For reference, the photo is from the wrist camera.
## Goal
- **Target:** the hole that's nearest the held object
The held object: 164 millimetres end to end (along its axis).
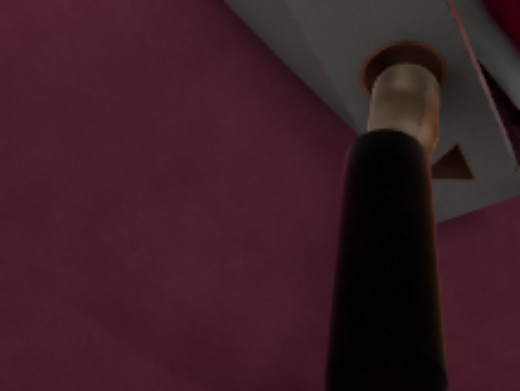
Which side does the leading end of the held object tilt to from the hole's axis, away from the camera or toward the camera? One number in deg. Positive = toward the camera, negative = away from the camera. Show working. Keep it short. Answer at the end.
Leading end at (405, 90)
50 mm back along its center line: (406, 171)
If it were straight, that would be at (421, 195)
The difference has a component of 22.9 px toward the camera
At about 2.27 px/mm, that's 22.9 / 2.27 = 10.1 mm
Its back end leans asin(10.1 / 50) = 12° that way, so its leading end points away from the camera
Final answer: -12

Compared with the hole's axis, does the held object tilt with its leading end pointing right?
yes

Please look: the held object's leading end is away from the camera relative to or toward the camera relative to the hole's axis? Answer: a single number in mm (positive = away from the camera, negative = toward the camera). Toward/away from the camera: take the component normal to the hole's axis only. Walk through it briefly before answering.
Leading end at (405, 90), hole at (403, 75)
Gap along the axis ≈ 8.3 mm
Pushed straight in, it lands at (403, 76)
Its miss has a component of 0.6 px away from the camera
Scale that way ≈ 2.14 px/mm
Offset = 0.6 / 2.14 = 0.3 mm
Final answer: 0.3
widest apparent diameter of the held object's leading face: 65 px
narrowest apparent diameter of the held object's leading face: 56 px
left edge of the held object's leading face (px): (373, 93)
